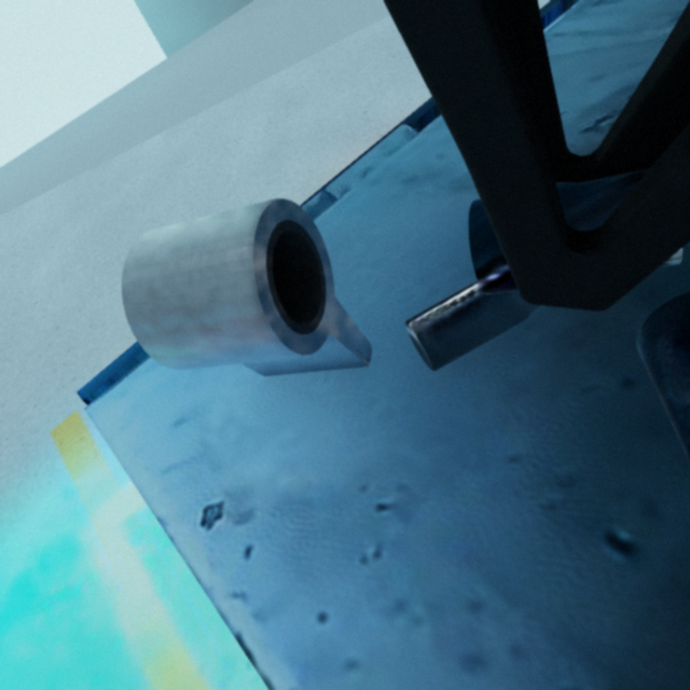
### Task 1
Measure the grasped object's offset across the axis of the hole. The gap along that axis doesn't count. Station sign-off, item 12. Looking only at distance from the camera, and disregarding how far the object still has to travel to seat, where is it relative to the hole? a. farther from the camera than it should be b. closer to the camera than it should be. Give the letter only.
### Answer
b
